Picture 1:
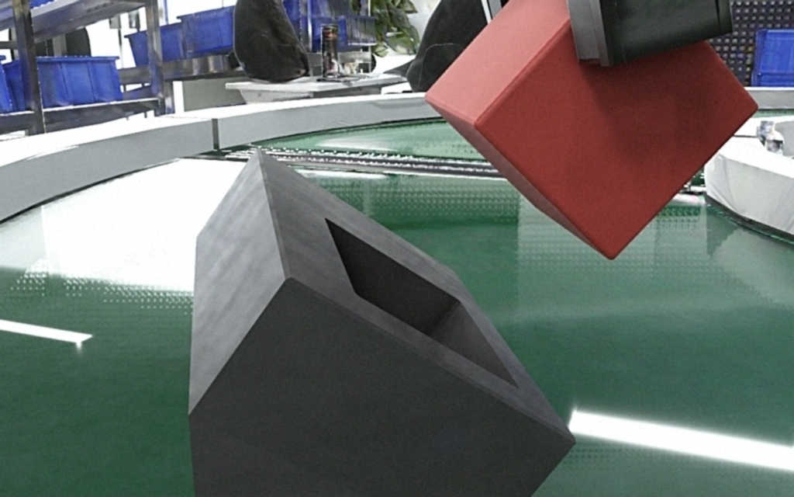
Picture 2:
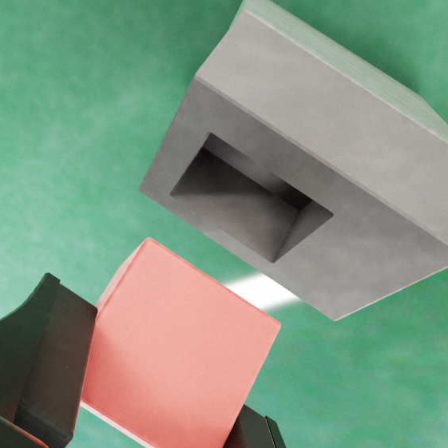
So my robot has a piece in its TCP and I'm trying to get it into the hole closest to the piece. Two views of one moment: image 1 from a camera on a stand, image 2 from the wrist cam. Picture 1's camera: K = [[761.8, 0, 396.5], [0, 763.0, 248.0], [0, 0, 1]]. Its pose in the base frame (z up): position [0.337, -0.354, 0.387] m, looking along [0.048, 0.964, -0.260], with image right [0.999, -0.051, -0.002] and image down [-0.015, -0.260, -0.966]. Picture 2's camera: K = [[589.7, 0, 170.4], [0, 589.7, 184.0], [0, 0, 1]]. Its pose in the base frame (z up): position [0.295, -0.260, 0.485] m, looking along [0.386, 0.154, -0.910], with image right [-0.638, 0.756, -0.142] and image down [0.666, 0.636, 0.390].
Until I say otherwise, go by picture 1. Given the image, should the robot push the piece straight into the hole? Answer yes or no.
No. Swing the piece's back end 6° left and 5° towards the camera, pivoting on its leading end. Turn it 4° counterclockwise, as seen from its back end. Then push it straight in.
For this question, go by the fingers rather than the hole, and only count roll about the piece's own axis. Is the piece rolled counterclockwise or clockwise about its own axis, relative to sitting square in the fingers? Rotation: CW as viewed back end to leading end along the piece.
Counterclockwise
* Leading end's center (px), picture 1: (510, 174)
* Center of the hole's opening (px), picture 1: (416, 297)
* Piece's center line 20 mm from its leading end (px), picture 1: (586, 92)
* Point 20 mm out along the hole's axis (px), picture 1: (479, 213)
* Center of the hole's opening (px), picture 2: (243, 203)
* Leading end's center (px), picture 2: (193, 290)
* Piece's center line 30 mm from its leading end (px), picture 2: (129, 404)
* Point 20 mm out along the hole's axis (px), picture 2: (209, 261)
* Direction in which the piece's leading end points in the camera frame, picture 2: [0.49, -0.78, 0.39]
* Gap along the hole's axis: 29.1 mm
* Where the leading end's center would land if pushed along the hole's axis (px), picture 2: (244, 204)
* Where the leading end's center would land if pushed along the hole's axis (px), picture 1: (416, 297)
